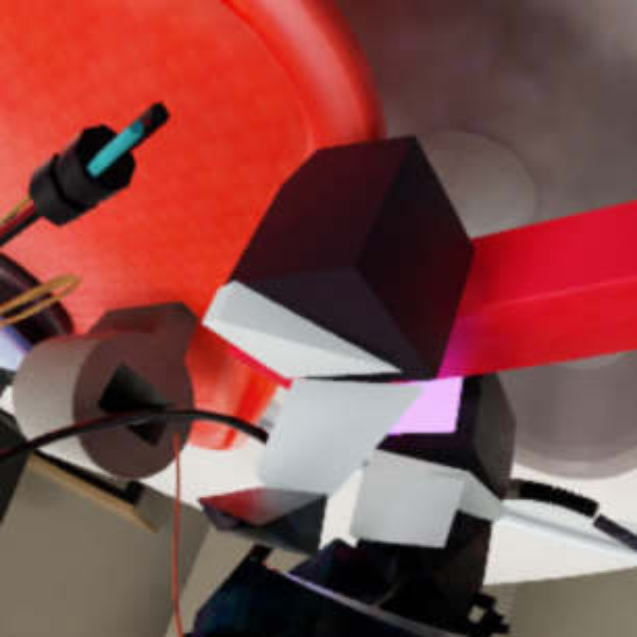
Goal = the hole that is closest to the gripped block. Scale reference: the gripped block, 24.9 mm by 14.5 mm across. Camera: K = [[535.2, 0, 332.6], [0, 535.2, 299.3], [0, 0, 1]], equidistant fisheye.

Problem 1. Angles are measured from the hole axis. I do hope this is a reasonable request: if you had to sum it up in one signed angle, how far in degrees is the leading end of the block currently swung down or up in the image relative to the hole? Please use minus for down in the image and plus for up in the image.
-6.1°
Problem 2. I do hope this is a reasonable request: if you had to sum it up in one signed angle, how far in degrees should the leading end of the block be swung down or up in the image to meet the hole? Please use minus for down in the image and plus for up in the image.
+6.1°
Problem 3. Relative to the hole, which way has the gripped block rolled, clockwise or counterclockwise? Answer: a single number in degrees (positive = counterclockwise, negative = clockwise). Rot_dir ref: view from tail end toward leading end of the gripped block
10.9
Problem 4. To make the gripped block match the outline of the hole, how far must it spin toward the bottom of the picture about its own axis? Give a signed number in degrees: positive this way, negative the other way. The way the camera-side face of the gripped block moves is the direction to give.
-10.9
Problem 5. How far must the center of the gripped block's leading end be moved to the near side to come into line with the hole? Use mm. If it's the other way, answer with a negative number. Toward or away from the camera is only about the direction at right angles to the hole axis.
-12.0
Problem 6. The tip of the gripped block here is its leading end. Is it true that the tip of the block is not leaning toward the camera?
No
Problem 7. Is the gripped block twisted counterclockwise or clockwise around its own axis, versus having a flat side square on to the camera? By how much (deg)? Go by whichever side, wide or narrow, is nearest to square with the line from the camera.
clockwise, 30.7 degrees
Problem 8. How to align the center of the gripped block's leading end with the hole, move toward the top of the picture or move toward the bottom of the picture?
down
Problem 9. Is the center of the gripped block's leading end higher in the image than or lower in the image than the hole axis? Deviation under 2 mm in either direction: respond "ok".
higher
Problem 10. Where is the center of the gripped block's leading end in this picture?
(268, 347)
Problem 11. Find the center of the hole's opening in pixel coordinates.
(138, 405)
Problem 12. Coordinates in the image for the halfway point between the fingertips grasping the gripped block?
(429, 291)
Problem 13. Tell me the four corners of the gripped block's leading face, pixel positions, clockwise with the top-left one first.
(239, 293), (305, 342), (296, 397), (225, 354)
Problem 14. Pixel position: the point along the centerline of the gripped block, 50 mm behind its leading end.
(485, 309)
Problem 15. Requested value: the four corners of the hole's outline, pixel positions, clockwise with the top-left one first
(121, 361), (176, 405), (155, 448), (96, 405)
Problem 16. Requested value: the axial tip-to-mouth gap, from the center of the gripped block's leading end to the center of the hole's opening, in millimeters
70.8 mm
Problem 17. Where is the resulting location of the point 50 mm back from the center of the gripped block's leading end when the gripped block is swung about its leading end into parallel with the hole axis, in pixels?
(482, 337)
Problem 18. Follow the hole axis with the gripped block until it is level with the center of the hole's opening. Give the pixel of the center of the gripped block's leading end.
(109, 352)
